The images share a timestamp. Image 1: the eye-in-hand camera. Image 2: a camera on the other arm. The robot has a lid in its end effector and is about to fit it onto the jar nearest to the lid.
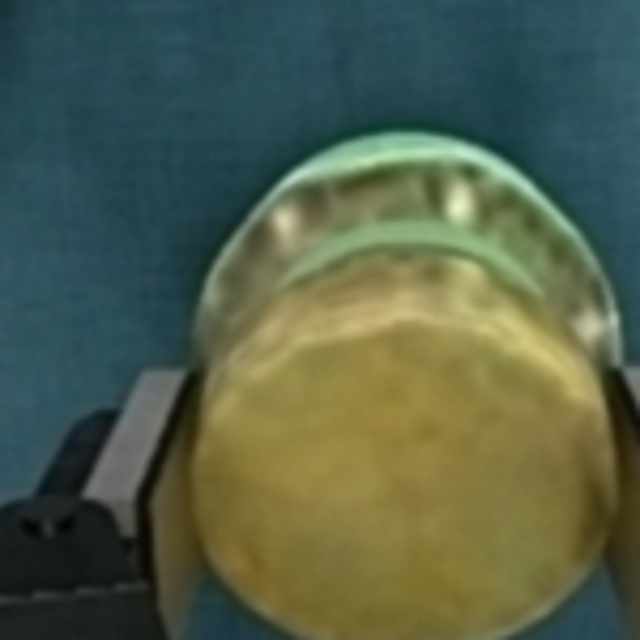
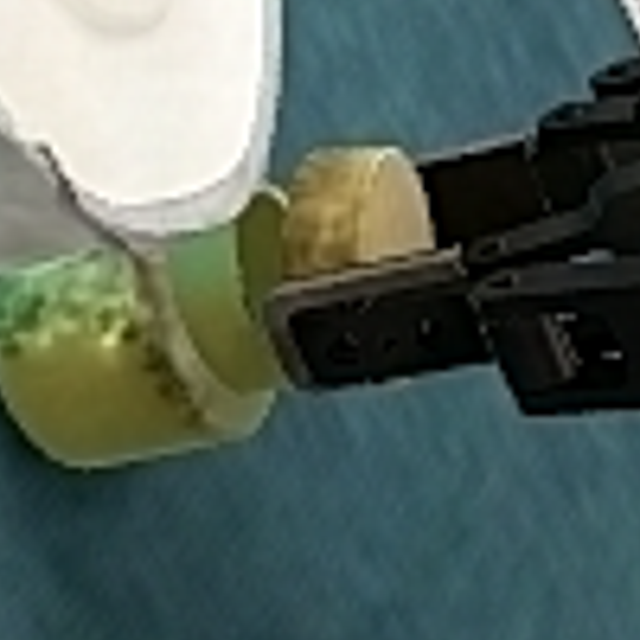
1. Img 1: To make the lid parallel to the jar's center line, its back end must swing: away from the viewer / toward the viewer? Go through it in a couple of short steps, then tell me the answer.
If it were straight, the lid would be seen about 19° from end-on
It's seen about 35° from end-on
Its back end leans 35 - 19 = 16° away from the viewer, so its leading end points toward the viewer
Final answer: Toward
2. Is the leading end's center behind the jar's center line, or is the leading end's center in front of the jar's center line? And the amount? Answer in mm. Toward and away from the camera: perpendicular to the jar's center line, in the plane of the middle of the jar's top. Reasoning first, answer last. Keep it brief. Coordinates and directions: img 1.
Img 1: leading end at [403, 429], jar at [407, 409]
Img 2: leading end at [320, 269], jar at [283, 279]
Let g be the gap along the axis, d the offset away from img 1's camera, and s the offset to the right in img 1
s ≈ -0.6 mm
In img 1 it looks 2.3 mm out along the axis: 0.32 g + 0.95 d = 2.3
In img 2 it looks 6.9 mm out along the axis: 0.92 g + 0.14 d + 0.37 s = 6.9
Solving: g = 7.8 mm, d = -0.2 mm
Final answer: In front, 0.2 mm
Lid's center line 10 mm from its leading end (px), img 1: [403, 480]
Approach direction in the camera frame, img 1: [0.06, -0.10, 0.99]
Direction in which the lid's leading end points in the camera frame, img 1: [0.05, -0.36, 0.93]
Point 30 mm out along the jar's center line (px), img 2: [433, 238]
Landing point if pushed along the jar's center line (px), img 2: [282, 279]
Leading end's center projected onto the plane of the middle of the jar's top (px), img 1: [402, 408]
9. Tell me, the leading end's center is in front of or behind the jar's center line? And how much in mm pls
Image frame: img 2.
In front, 0.6 mm
